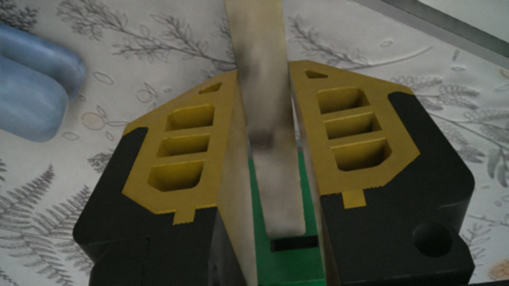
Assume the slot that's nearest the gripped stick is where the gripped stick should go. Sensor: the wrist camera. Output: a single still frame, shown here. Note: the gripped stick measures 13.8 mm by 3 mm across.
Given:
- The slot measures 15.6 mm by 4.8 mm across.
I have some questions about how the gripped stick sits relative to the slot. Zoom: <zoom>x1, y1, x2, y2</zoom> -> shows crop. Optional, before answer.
<zoom>210, 120, 370, 280</zoom>
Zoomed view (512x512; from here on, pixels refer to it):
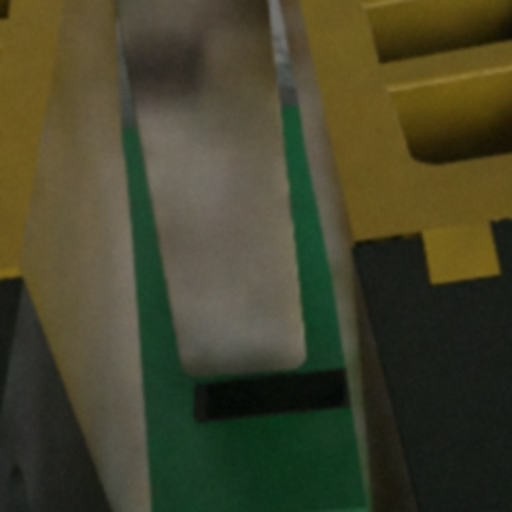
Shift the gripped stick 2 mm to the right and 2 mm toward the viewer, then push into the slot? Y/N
No. Tilt the gripped stick's rear end 4° to the left, pivoting on its leading end. Then make that move, and guide it straight in.
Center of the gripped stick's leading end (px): (244, 364)
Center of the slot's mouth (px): (274, 394)
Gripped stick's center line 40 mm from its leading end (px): (207, 106)
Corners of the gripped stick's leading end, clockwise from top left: (183, 358), (304, 348), (306, 370), (183, 380)
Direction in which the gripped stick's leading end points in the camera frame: [0.13, 0.73, 0.67]
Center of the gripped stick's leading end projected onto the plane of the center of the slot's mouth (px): (249, 384)
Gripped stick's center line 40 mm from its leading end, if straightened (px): (174, 106)
